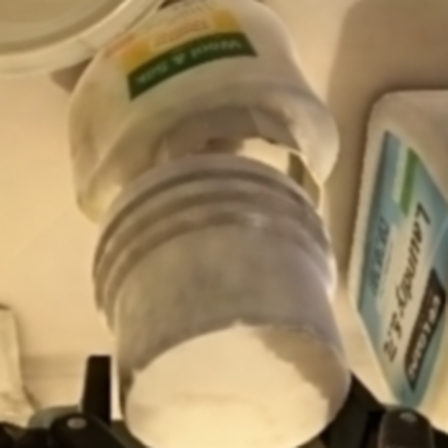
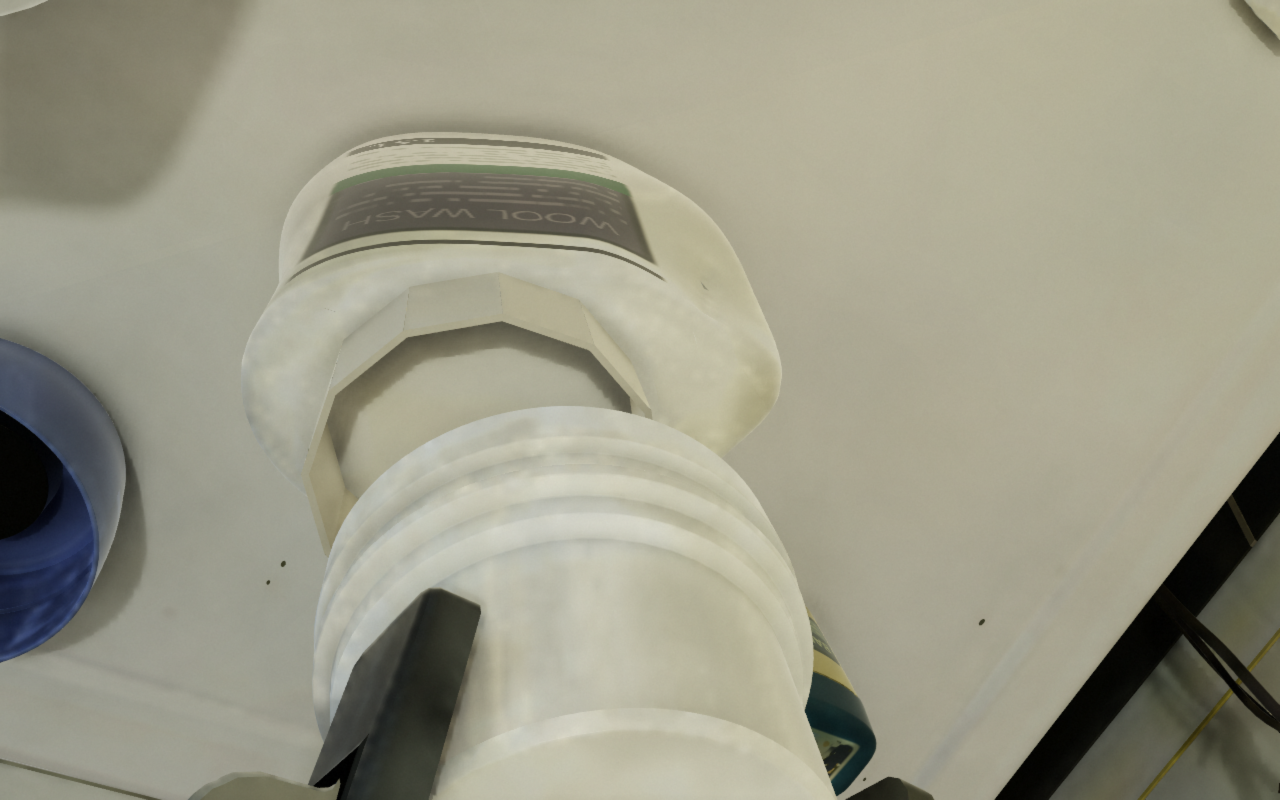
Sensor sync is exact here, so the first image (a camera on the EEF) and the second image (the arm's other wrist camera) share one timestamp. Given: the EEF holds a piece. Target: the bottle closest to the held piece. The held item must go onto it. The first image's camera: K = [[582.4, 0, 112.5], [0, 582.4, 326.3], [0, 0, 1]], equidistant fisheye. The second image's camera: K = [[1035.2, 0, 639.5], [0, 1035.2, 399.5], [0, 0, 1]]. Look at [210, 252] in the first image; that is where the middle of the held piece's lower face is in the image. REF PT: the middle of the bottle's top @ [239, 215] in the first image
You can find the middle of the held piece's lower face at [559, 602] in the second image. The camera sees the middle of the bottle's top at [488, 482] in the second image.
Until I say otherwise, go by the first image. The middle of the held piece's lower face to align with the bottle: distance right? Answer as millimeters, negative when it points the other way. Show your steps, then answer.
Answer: Leading end at [210, 252], bottle at [239, 215]
Gap along the axis ≈ 26.2 mm
Pushed straight on, it lands at [201, 209]
Its miss has a component of 34.6 px left
Scale that way ≈ 2.75 px/mm
Offset = 34.6 / 2.75 = 12.6 mm
Answer: +12.6
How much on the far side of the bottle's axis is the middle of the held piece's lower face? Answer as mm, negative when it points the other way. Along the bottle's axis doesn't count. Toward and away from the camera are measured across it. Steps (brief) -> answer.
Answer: The first image: leading end at [210, 252], bottle at [239, 215]
The second image: leading end at [559, 602], bottle at [488, 482]
Let g be the gap along the axis, d the offset away from the first image's camera, and s the offset to the right in the first image
s ≈ -12.6 mm
In the first image it looks 9.1 mm out along the axis: 0.57 g + 0.82 d + 0.04 s = 9.1
In the second image it looks 20.1 mm out along the axis: 0.47 g - 0.86 d - 0.19 s = 20.1
Solving: g = 26.0 mm, d = -6.4 mm
Answer: -6.4
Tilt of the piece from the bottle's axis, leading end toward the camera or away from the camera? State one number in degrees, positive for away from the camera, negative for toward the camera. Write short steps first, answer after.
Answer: If it were straight, the piece would be seen about 37° from end-on
It's seen about 38° from end-on
Its rear end leans 38 - 37 = 1° away from the camera, so its leading end points toward the camera
Answer: -1
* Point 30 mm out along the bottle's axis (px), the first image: [252, 265]
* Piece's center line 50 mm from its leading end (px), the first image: [231, 367]
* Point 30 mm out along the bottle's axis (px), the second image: [491, 573]
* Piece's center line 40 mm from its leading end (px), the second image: [582, 778]
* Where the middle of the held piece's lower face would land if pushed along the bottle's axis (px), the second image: [548, 522]
